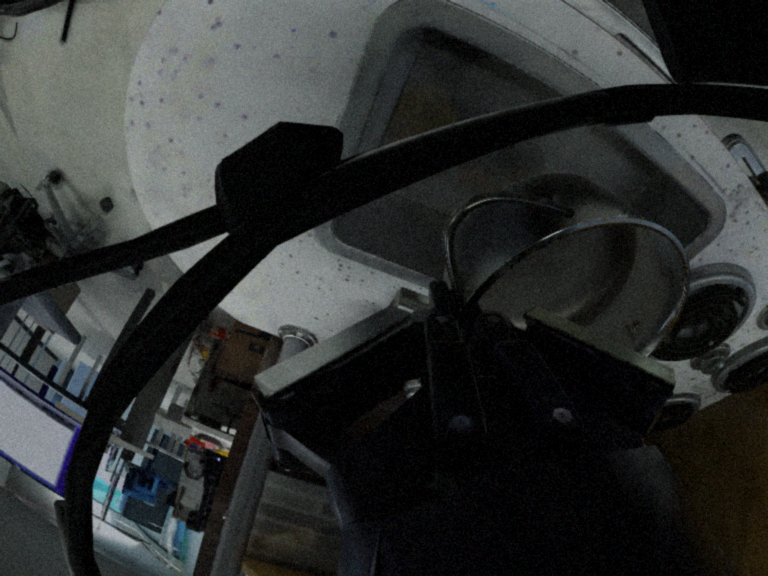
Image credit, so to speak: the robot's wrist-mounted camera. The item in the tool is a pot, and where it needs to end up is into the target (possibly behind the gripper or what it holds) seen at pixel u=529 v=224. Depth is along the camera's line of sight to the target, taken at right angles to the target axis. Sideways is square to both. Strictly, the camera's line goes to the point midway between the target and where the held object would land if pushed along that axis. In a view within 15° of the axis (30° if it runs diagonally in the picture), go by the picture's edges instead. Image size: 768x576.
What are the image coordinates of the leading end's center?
(539, 260)
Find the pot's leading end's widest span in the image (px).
171
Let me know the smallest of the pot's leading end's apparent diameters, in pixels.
131
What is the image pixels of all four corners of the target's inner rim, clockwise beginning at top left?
(407, 16), (715, 222), (574, 335), (326, 238)
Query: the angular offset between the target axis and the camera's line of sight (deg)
40
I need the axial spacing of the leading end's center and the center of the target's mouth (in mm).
24.4
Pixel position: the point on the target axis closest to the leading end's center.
(533, 251)
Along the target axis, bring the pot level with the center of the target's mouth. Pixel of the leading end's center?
(534, 232)
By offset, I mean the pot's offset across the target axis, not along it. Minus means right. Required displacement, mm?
2.6 mm
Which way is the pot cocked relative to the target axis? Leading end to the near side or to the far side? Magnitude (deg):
5° to the far side
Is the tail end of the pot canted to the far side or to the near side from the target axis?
Near side
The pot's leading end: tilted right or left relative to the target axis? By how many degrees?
15° left
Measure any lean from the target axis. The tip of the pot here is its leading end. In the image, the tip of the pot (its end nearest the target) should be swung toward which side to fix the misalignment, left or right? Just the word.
right
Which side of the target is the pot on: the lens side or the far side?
the far side
